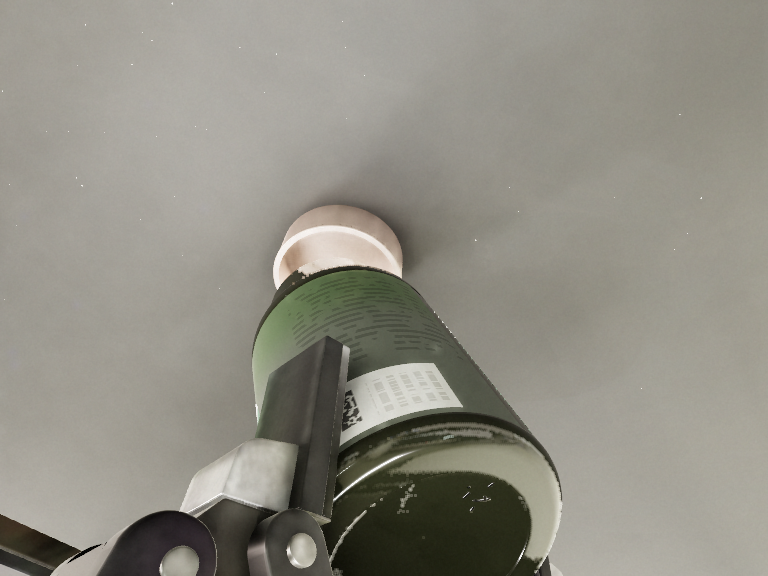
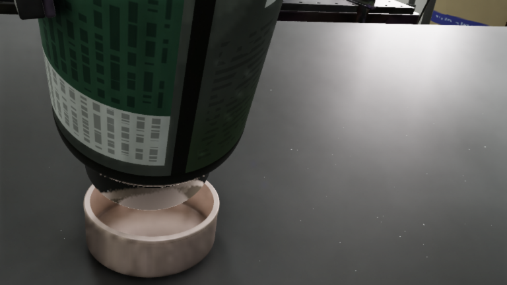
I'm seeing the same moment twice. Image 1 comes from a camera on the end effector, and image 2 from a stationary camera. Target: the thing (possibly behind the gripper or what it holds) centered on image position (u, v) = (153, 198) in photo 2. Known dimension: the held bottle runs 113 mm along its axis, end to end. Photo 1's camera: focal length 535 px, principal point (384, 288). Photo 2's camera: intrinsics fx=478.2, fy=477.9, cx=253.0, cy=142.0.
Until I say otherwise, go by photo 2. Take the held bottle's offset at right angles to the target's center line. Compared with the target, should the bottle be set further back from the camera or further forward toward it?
Further forward

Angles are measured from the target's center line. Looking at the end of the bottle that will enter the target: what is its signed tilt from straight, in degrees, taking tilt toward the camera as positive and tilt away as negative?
-23°

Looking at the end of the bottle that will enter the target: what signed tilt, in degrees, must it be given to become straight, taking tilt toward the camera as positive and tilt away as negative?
23°

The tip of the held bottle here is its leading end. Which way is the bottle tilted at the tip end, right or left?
Left

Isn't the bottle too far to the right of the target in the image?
No

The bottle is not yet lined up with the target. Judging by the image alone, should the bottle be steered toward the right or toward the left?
Toward the right

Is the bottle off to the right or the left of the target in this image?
The left
